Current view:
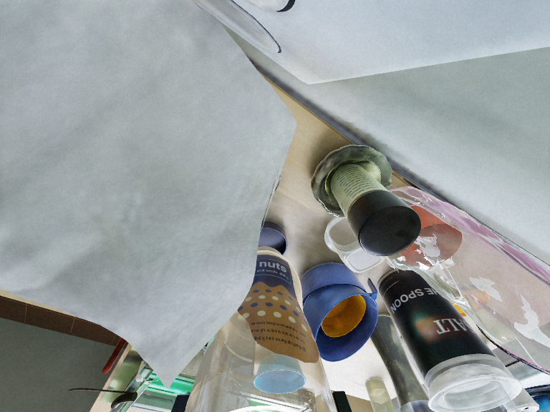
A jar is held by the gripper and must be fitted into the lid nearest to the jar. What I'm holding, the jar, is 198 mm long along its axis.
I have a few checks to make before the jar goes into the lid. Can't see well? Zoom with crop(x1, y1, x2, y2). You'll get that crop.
crop(110, 122, 400, 412)
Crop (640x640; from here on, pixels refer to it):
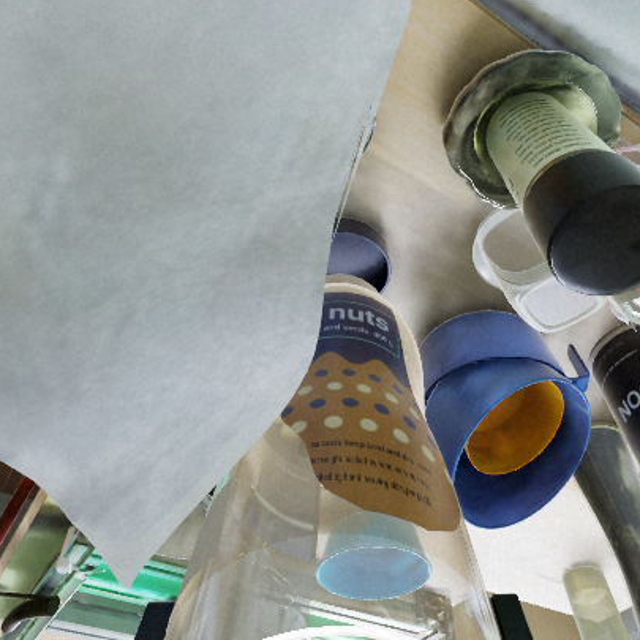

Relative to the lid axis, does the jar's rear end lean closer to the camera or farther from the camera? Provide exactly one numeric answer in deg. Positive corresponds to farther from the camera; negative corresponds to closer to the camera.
-20

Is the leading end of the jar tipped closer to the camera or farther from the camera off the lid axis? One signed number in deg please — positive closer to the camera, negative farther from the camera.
-20

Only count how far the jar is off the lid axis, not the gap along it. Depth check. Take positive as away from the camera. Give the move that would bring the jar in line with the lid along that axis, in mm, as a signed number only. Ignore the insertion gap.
-16

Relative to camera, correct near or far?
Near
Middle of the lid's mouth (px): (340, 272)
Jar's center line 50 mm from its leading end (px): (337, 363)
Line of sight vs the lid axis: 40°
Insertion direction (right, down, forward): [-0.02, -0.49, 0.87]
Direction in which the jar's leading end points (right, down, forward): [-0.04, -0.15, 0.99]
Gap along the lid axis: 27 mm
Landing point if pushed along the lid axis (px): (339, 291)
